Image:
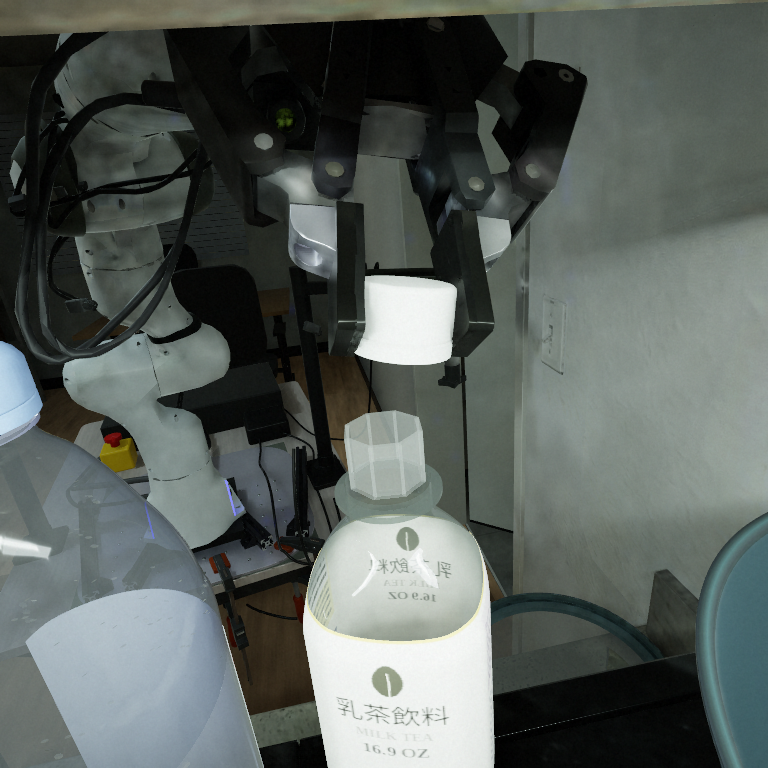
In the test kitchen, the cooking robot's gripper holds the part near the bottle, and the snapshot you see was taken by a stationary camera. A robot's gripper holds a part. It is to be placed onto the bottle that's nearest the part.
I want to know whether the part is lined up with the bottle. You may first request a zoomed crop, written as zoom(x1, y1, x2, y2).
zoom(270, 220, 530, 480)
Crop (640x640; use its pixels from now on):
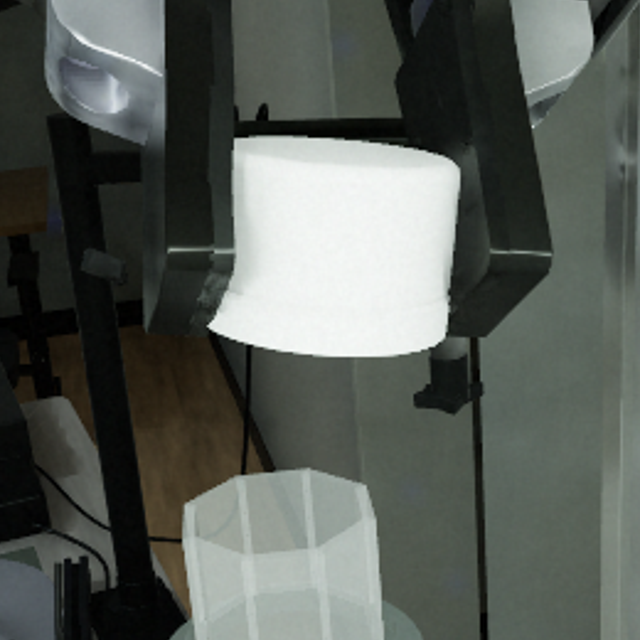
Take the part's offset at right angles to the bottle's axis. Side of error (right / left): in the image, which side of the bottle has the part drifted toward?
Right
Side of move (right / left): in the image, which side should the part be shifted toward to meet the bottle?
Left
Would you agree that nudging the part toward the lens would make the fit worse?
No
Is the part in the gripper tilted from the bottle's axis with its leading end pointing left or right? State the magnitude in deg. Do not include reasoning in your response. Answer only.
Left, 9°
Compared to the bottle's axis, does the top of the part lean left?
No
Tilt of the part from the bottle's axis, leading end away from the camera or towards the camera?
Towards
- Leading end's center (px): [321, 322]
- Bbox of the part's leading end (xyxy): [197, 292, 444, 357]
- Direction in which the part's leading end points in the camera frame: [-0.07, 0.95, 0.31]
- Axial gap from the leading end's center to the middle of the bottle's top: 20 mm
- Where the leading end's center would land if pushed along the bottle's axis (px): [332, 476]
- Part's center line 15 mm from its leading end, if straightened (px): [311, 196]
